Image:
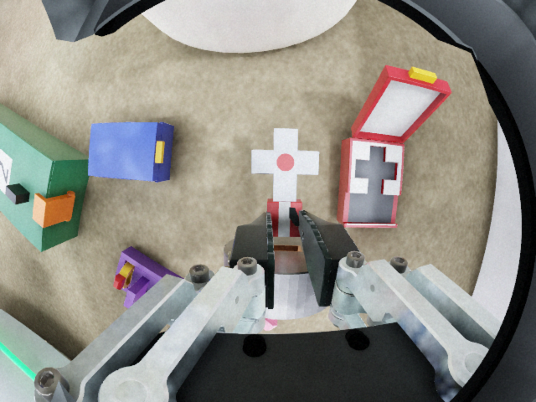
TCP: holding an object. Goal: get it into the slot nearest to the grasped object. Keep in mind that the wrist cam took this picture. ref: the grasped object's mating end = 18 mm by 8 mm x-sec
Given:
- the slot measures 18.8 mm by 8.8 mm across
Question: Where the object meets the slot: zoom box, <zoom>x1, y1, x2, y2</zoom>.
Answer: <zoom>200, 90, 410, 300</zoom>
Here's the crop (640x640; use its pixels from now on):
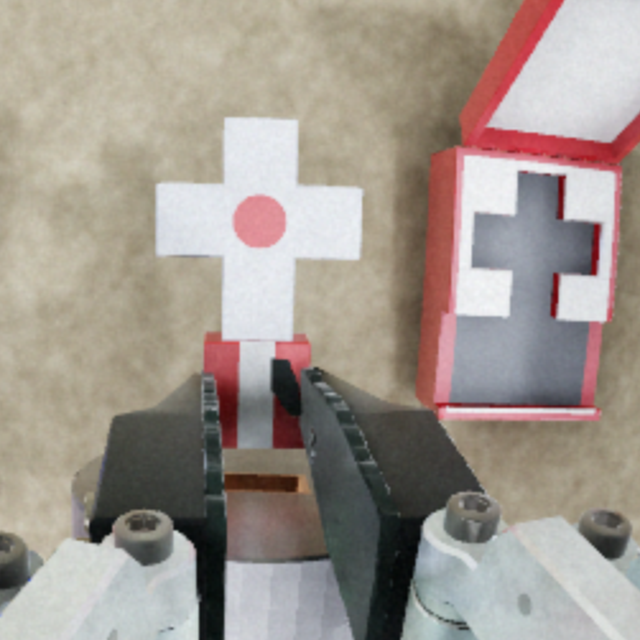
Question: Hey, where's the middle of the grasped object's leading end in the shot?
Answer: (253, 440)
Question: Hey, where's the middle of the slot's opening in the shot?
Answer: (249, 482)
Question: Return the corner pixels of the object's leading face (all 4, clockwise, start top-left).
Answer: (203, 431), (301, 432), (306, 449), (202, 448)
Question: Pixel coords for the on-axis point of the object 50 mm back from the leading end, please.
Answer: (260, 154)
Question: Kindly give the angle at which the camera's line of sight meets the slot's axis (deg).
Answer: 70°
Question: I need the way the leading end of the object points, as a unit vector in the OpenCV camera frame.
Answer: [-0.01, 0.97, 0.24]
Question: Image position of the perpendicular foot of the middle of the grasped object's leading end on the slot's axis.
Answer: (252, 439)
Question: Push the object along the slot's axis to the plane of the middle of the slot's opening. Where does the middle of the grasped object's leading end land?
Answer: (251, 483)
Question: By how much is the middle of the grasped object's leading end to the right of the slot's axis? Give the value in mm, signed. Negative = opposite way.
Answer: 0.3
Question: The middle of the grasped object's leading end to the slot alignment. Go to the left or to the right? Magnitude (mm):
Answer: Left, 0.3 mm
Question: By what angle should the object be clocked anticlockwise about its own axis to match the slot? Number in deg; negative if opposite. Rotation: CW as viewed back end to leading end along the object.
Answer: 0
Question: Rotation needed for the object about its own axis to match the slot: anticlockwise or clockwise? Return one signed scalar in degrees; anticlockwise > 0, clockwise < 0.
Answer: 0
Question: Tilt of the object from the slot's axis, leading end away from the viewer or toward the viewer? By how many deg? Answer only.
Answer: Away, 5°
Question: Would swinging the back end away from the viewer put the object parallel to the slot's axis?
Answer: Yes
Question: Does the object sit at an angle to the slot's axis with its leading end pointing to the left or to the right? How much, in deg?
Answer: Right, 1°
